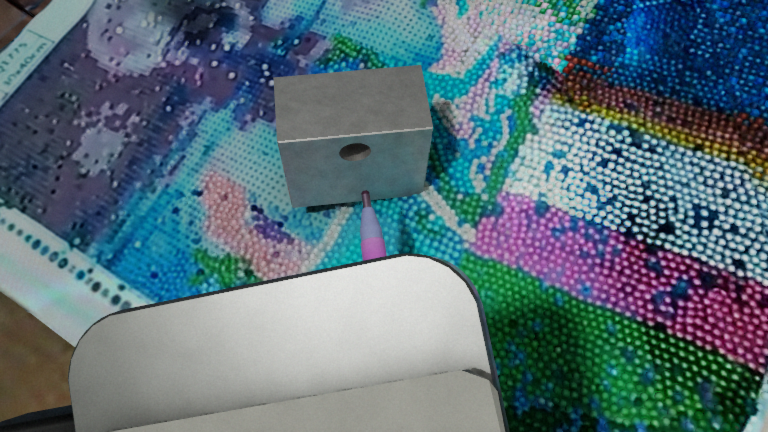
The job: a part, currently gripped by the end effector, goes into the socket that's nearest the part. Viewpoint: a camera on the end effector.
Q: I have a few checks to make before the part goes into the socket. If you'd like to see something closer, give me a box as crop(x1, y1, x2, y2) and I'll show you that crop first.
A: crop(270, 100, 430, 260)
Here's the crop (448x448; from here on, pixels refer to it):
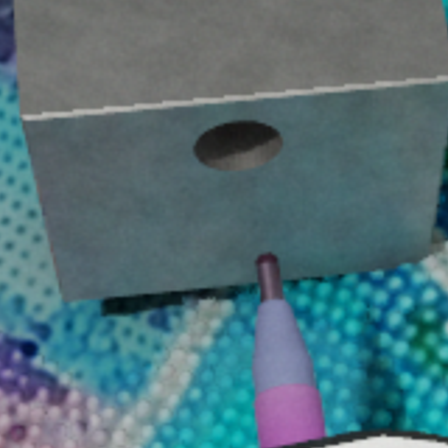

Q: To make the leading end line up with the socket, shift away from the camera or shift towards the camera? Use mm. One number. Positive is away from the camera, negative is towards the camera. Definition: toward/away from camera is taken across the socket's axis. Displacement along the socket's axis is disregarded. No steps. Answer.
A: 0

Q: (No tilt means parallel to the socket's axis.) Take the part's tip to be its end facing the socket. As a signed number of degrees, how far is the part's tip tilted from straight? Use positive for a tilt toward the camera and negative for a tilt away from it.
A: +5.4°

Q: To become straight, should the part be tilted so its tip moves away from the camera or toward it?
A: It should be tilted so its tip moves away from the camera.

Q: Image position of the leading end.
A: (266, 256)

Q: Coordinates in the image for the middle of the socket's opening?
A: (238, 146)

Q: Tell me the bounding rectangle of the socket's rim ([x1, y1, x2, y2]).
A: [193, 120, 282, 170]

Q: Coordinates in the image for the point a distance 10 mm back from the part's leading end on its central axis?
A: (278, 340)

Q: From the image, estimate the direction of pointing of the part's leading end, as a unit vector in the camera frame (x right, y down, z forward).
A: [-0.14, -0.92, 0.37]

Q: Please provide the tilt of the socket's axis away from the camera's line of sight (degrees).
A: 56.8

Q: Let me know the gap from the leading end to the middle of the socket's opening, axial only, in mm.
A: 15

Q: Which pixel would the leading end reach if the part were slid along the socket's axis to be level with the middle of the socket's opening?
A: (251, 142)
